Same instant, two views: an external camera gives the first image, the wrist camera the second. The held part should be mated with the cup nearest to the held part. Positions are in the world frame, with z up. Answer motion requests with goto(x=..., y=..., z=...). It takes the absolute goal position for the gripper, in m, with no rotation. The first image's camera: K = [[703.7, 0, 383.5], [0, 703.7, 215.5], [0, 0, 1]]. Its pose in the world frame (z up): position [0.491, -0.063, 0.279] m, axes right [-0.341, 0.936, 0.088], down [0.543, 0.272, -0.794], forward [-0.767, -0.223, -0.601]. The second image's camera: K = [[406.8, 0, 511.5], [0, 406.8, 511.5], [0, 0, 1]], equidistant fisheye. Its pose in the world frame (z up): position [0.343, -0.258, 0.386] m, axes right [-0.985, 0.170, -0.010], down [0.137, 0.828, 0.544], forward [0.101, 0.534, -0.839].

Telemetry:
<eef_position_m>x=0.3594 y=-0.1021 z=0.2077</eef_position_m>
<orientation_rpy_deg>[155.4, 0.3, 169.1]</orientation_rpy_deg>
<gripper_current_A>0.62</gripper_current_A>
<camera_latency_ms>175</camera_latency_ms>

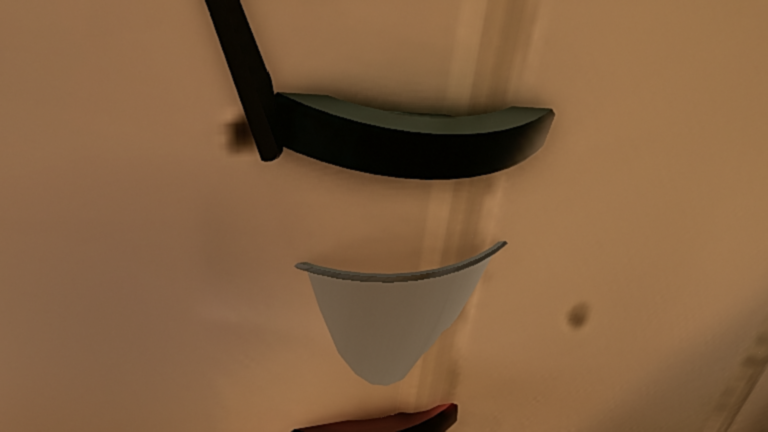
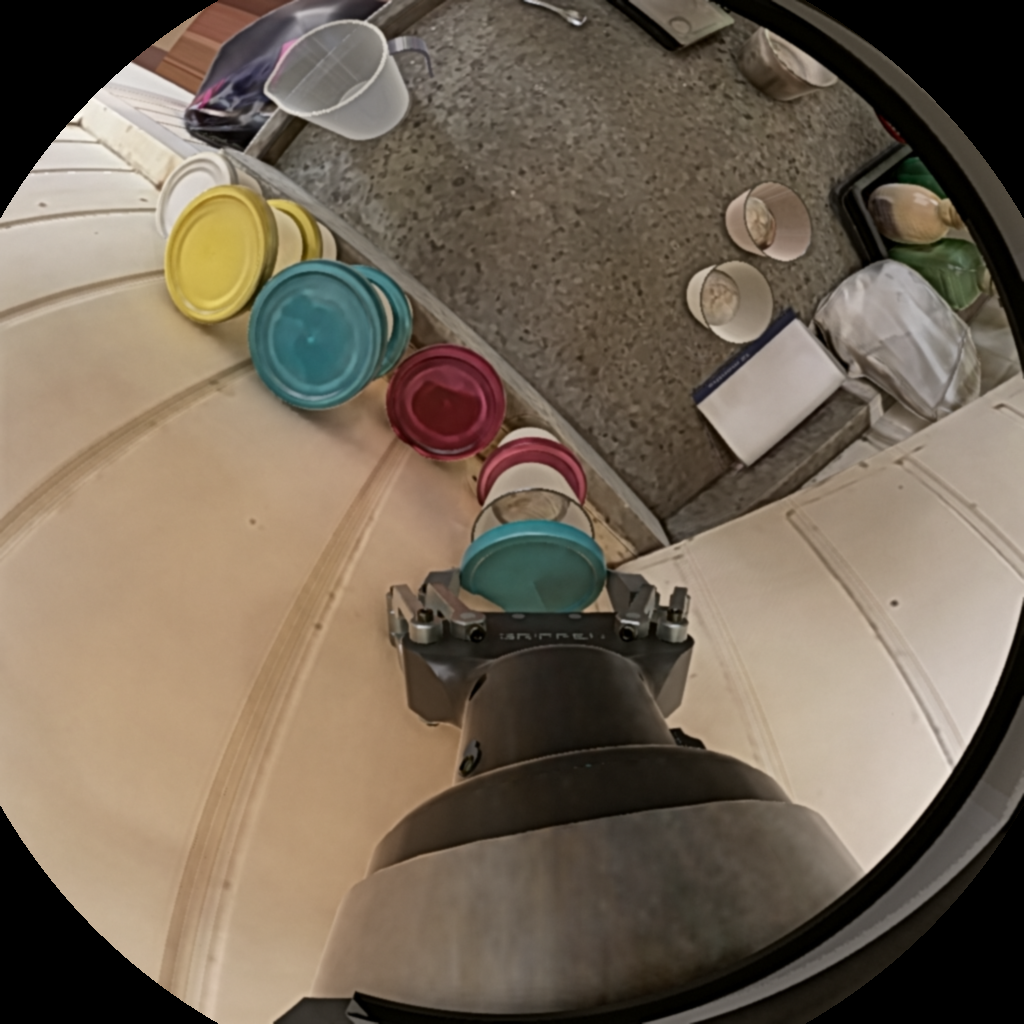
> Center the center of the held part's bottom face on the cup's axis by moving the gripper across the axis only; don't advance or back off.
goto(x=0.3585, y=-0.1013, z=0.2077)
